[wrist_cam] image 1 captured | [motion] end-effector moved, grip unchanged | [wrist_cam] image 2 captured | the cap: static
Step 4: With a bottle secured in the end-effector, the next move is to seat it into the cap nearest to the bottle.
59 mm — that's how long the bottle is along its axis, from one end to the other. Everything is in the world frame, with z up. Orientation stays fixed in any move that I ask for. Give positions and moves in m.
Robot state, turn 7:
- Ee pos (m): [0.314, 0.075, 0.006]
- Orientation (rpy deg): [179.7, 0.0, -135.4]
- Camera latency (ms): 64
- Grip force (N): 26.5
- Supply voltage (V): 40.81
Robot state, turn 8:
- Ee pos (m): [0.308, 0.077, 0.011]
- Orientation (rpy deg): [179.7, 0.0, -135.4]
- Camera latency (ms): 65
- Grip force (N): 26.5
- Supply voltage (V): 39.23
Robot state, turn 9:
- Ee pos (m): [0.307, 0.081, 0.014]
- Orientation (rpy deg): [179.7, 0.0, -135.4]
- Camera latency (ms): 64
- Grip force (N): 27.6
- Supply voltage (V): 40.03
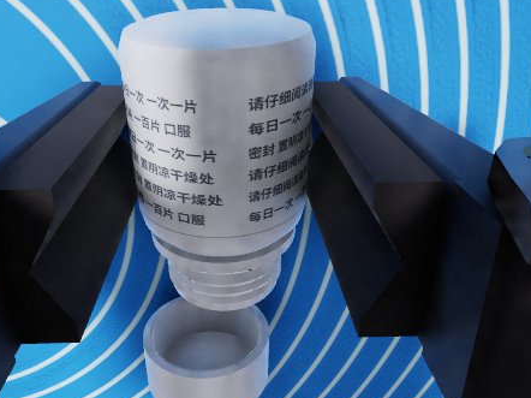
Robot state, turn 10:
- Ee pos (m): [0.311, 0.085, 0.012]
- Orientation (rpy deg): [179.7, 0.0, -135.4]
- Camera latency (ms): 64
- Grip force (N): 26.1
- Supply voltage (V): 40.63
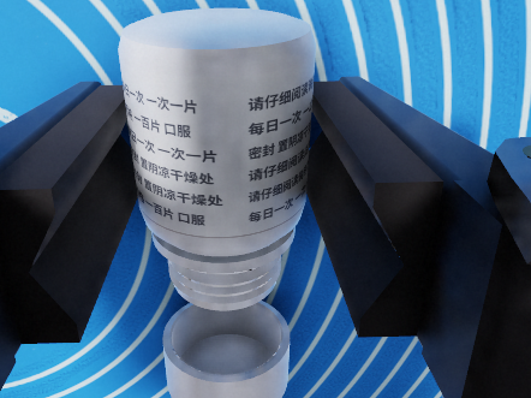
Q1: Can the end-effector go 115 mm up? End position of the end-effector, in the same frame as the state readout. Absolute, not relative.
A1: [0.311, 0.085, 0.127]
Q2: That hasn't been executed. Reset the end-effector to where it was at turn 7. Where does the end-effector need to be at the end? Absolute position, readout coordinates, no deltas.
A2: [0.314, 0.075, 0.006]
